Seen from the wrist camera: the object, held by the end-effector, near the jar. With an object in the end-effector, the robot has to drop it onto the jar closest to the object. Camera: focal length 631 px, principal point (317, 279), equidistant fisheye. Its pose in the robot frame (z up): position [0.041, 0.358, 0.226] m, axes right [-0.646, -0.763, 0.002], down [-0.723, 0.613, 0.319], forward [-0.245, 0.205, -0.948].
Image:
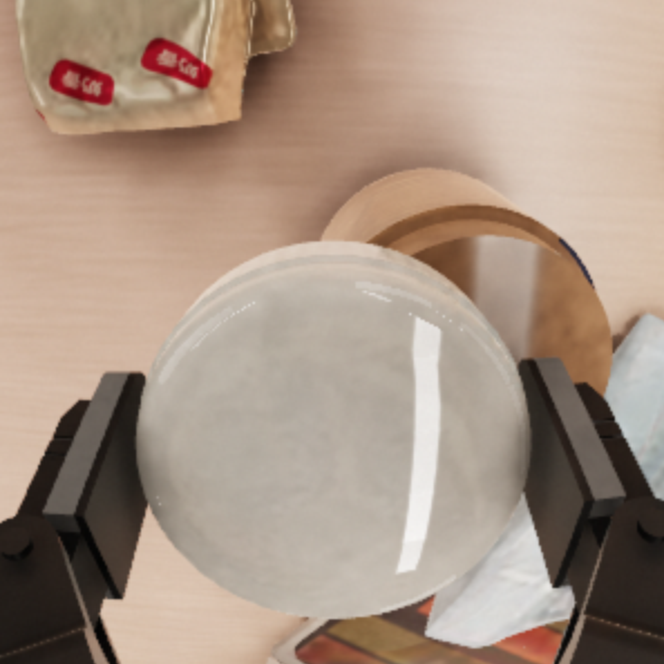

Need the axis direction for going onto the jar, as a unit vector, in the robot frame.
[0.00, 0.00, -1.00]

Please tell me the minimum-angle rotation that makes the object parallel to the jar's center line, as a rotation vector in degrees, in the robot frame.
[-3, -5, 0]

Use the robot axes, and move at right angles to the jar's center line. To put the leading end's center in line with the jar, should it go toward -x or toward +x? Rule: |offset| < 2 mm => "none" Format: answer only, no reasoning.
-x

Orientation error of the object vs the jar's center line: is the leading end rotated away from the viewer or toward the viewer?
Away

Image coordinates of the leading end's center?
(333, 416)

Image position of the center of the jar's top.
(476, 381)

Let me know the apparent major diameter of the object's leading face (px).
348

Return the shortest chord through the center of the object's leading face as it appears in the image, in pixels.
314

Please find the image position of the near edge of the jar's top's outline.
(445, 239)

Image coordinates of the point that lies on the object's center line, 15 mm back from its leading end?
(333, 452)

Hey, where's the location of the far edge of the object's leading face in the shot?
(376, 551)

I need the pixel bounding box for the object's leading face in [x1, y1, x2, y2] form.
[159, 241, 507, 555]

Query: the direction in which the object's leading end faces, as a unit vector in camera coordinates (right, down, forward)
[0.02, -0.22, 0.98]

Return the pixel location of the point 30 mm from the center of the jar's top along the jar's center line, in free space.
(515, 465)

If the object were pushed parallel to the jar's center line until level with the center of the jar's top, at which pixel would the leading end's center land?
(332, 403)

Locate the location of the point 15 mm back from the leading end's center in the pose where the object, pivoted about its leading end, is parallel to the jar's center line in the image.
(335, 459)

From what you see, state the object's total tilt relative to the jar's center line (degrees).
6
